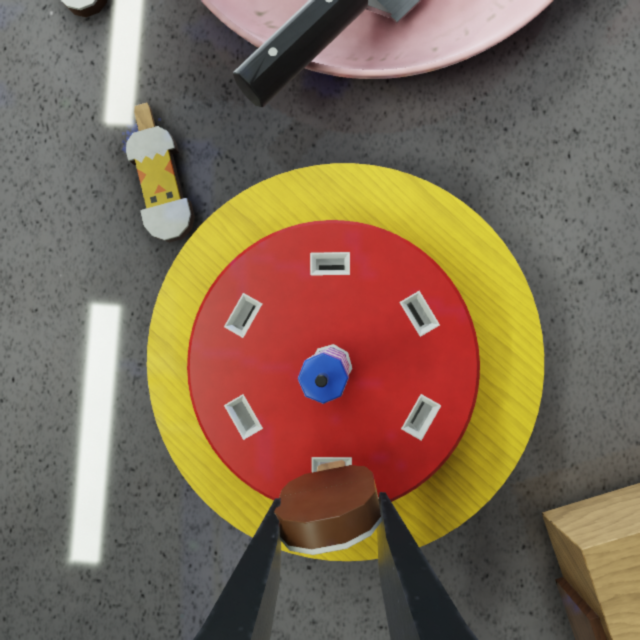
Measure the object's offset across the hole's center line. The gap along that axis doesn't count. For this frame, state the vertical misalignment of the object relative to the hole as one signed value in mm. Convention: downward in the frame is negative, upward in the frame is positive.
+4.6 mm
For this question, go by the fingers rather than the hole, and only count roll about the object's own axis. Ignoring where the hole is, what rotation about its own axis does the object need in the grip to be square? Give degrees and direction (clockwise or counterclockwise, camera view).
13° clockwise
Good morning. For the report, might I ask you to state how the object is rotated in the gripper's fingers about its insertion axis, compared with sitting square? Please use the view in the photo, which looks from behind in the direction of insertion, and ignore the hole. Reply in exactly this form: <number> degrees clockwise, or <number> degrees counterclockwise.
13 degrees counterclockwise
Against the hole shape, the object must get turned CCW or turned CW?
CW
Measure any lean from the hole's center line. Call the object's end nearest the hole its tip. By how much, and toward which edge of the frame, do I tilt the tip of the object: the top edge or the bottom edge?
5° toward the bottom edge
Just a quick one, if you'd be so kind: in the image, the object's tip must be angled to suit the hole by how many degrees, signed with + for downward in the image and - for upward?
+5°
